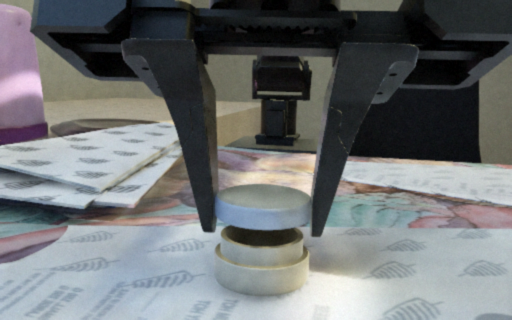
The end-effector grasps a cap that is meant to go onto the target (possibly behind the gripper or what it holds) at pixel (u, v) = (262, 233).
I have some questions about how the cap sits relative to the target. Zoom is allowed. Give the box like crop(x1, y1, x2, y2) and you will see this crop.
crop(190, 150, 330, 290)
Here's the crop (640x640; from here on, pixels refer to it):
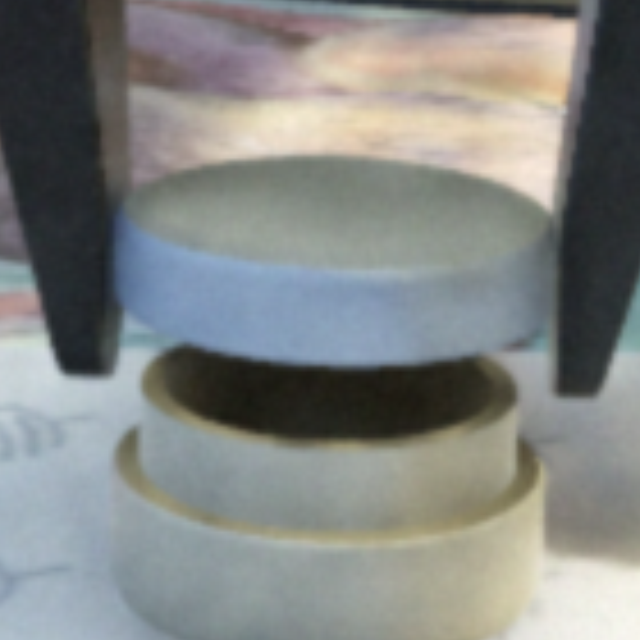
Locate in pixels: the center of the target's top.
(329, 381)
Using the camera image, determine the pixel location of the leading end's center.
(333, 295)
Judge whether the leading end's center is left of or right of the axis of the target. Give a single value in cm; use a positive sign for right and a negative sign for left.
0.02
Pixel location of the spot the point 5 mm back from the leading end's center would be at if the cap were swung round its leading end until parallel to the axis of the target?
(335, 241)
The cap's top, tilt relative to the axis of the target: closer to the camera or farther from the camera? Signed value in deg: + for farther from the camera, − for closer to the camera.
-1
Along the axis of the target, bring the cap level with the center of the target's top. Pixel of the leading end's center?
(331, 371)
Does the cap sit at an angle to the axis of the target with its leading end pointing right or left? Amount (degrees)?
0 deg
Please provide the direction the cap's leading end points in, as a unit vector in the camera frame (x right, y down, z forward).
[-0.03, 0.98, 0.18]
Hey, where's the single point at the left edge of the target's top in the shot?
(139, 375)
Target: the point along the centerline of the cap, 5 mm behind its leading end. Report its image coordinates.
(335, 241)
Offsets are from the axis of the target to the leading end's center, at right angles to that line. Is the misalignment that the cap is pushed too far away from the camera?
Yes
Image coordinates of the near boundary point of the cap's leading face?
(331, 368)
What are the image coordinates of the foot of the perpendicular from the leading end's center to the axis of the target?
(331, 304)
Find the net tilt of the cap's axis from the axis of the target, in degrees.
1
